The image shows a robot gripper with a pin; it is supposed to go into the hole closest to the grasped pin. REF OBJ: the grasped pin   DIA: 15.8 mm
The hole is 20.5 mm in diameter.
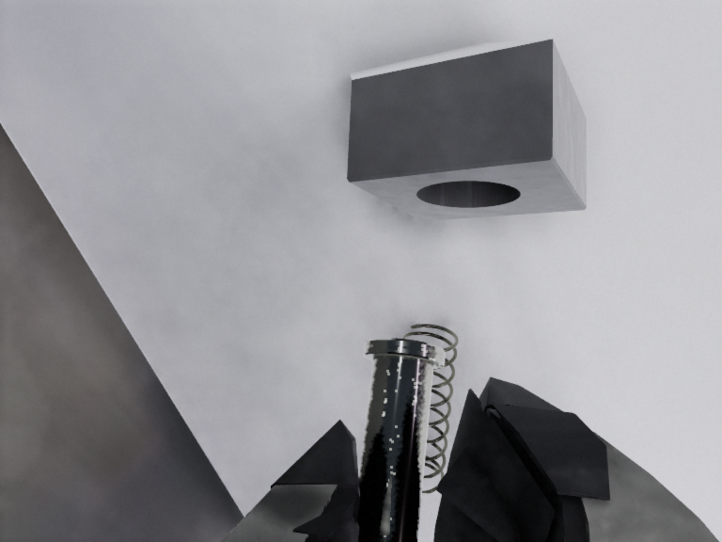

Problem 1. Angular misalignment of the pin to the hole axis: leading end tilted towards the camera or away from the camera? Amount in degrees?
away, 10°

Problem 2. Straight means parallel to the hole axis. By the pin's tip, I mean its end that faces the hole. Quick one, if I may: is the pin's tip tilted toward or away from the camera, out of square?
Away

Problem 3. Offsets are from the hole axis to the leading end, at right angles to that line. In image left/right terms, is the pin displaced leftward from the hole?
Yes

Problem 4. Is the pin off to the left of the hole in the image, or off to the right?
It's off to the left.

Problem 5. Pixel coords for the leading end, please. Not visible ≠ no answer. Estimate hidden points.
(405, 346)

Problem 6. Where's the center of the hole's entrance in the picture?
(467, 195)

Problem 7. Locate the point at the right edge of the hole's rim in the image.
(520, 196)

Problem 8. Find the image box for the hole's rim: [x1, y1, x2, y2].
[416, 180, 520, 207]

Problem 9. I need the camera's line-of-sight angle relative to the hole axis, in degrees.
75°

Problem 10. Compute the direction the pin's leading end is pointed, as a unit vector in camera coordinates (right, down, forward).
[0.13, -0.95, 0.29]

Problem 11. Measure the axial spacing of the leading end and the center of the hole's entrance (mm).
30.5 mm

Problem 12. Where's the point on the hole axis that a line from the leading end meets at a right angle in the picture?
(464, 348)

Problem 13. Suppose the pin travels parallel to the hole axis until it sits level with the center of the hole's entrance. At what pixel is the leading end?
(410, 194)

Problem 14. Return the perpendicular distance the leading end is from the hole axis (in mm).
11.5 mm
